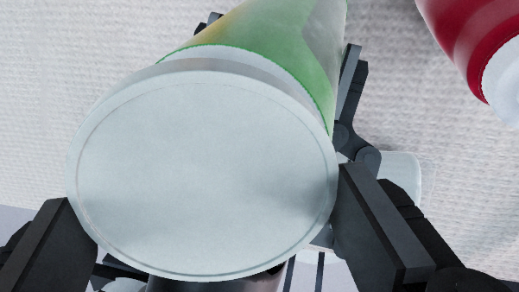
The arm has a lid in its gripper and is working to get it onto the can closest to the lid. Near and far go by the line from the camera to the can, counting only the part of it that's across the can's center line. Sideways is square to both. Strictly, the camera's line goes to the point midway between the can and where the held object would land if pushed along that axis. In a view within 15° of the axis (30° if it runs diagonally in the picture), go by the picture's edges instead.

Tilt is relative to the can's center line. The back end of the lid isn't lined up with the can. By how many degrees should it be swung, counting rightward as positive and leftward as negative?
-17°
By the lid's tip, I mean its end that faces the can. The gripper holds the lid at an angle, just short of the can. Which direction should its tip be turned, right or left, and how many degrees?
Right, 17 degrees
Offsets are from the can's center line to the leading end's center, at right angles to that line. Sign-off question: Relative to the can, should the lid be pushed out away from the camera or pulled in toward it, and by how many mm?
Out away from the camera, 1.4 mm
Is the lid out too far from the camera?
No
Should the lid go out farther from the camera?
Yes
